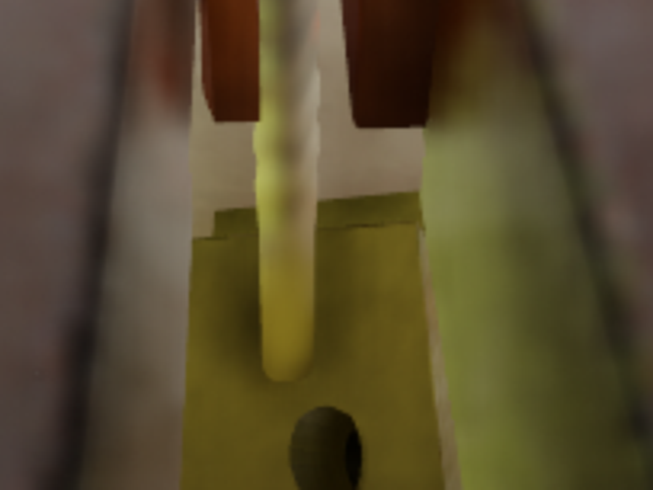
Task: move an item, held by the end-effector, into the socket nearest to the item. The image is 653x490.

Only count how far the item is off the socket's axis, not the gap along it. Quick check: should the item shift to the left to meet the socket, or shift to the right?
It should shift to the right.
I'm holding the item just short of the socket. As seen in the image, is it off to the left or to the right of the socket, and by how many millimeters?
To the left, 3.2 mm
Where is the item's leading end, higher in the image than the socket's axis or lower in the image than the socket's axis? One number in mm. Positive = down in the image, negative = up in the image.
-7.5
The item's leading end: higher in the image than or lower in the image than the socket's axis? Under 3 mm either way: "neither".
Higher
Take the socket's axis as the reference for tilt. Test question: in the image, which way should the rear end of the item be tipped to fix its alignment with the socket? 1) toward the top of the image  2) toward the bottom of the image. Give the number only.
2
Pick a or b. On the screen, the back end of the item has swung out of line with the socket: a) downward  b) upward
b
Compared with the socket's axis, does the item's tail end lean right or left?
Right
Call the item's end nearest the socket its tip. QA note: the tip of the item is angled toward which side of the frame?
Left
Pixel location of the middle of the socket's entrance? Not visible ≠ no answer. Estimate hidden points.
(326, 454)
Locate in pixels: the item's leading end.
(287, 356)
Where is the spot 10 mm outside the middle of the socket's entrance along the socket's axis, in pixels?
(308, 452)
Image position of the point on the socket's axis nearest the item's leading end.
(320, 453)
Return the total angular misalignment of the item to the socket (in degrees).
25 degrees
